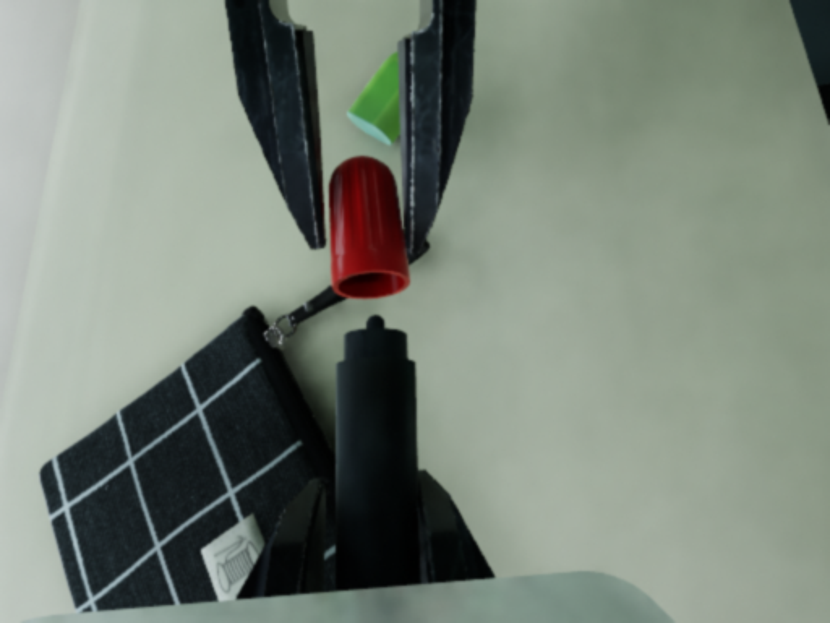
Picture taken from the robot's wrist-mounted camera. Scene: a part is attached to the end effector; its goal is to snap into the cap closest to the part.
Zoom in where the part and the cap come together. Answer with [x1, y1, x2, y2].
[210, 240, 570, 600]
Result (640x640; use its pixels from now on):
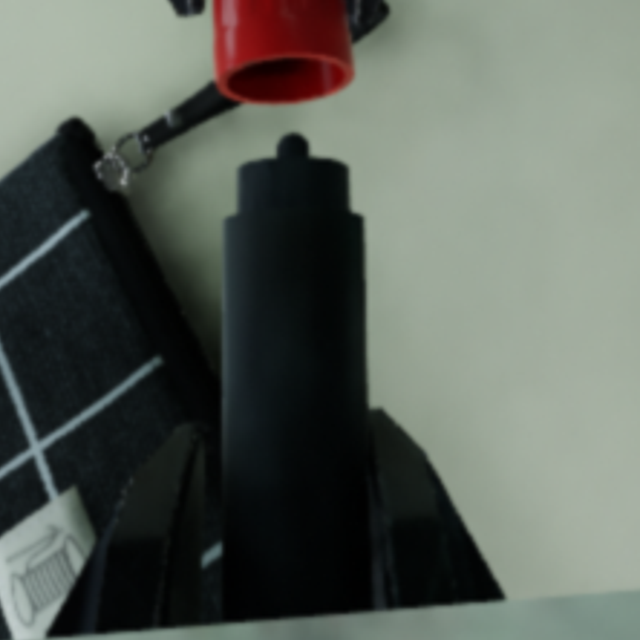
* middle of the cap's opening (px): (285, 80)
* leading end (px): (292, 133)
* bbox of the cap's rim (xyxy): [226, 57, 344, 101]
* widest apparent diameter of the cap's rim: 119 px
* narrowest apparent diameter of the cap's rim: 43 px
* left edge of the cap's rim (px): (225, 85)
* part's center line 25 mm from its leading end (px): (295, 317)
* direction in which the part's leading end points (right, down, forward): [-0.03, -0.96, 0.27]
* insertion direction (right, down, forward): [-0.11, -0.94, 0.32]
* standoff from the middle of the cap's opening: 7.7 mm
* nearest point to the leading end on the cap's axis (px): (290, 133)
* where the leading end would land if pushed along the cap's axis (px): (288, 80)
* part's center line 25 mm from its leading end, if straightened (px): (309, 315)

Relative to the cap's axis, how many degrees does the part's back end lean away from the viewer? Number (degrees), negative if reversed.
3

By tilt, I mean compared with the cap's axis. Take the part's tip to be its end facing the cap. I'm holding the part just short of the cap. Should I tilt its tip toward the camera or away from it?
Away from the camera.

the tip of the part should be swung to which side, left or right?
left

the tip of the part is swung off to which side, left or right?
right

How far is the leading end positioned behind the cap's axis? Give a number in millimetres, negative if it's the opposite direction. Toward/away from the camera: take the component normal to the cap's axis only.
0.1
